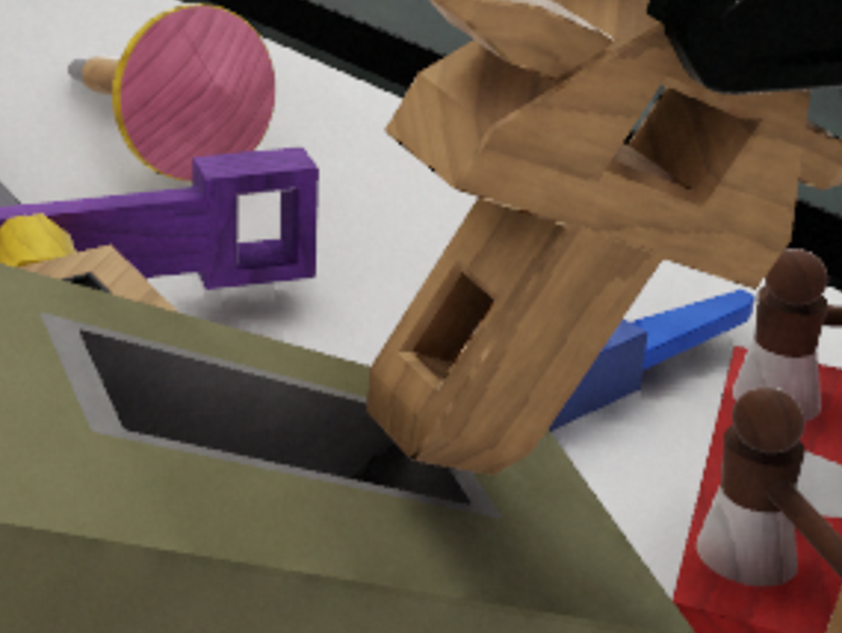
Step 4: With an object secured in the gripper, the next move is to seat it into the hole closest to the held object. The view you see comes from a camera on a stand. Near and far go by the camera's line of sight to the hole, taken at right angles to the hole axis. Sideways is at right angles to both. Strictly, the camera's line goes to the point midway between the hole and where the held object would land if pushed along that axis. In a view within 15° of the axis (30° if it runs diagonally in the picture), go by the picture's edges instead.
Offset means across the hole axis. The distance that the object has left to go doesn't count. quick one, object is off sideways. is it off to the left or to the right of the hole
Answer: to the right

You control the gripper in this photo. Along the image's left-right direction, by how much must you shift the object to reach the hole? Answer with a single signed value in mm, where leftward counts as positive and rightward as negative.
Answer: +10 mm

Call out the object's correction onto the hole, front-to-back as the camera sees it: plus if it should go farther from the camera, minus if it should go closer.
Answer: -14 mm

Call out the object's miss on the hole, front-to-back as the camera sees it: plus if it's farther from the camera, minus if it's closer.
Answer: +14 mm

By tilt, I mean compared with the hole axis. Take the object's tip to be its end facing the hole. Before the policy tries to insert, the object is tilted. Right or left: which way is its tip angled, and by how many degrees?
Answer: Right, 10 degrees

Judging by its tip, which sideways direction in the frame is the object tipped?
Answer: Right

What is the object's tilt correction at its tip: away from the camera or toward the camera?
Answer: The tip needs 4° away from the camera.
